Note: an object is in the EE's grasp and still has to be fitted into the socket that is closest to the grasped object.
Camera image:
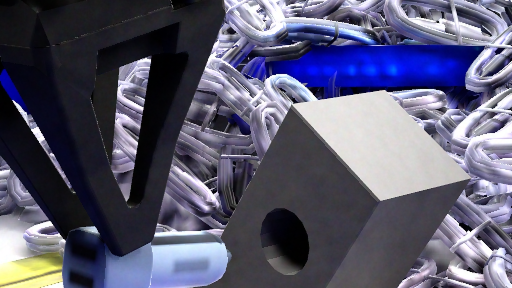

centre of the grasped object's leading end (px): (229, 256)
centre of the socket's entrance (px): (284, 241)
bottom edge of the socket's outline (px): (293, 275)
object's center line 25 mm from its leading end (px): (173, 260)
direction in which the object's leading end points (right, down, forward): [0.72, 0.01, 0.70]
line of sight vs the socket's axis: 46 degrees
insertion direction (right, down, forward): [0.72, -0.13, 0.69]
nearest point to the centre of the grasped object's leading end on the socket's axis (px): (230, 255)
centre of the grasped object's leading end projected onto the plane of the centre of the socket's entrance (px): (283, 241)
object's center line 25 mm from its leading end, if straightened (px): (173, 270)
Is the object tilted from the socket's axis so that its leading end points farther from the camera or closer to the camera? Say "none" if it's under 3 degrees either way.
none
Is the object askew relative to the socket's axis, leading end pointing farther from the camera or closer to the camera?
farther
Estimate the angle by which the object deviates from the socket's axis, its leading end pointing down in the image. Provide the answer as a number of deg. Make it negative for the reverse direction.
8
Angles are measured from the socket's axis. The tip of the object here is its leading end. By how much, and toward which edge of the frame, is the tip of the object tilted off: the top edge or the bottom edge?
8° toward the bottom edge
